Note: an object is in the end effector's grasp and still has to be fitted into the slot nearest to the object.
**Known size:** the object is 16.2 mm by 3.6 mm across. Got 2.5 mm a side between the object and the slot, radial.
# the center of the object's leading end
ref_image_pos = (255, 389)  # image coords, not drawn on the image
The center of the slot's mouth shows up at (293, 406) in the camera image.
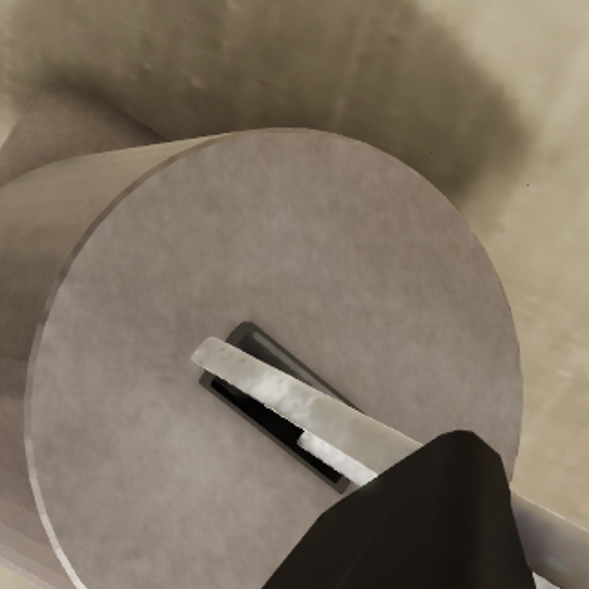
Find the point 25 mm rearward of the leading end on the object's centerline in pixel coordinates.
(316, 426)

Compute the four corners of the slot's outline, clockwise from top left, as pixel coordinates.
(249, 325), (373, 426), (336, 485), (209, 385)

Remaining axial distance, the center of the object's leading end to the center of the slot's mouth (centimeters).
1.18 cm

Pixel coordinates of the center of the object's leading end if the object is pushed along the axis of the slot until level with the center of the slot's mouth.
(211, 381)

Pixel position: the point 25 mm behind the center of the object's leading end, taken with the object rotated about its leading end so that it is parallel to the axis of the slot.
(366, 409)

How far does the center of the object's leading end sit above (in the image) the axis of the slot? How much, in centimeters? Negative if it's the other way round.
0.11

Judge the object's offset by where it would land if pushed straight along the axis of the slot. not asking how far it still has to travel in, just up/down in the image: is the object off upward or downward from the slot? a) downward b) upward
b

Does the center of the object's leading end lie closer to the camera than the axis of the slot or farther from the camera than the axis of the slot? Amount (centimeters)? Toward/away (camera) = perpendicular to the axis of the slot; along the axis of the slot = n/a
1.12 cm closer

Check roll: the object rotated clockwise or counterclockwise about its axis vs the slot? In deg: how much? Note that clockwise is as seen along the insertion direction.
1° clockwise

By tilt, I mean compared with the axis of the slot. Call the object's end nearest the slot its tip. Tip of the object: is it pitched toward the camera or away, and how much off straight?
Away, 11°

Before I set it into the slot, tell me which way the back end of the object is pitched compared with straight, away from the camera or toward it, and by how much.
Toward the camera by 11°
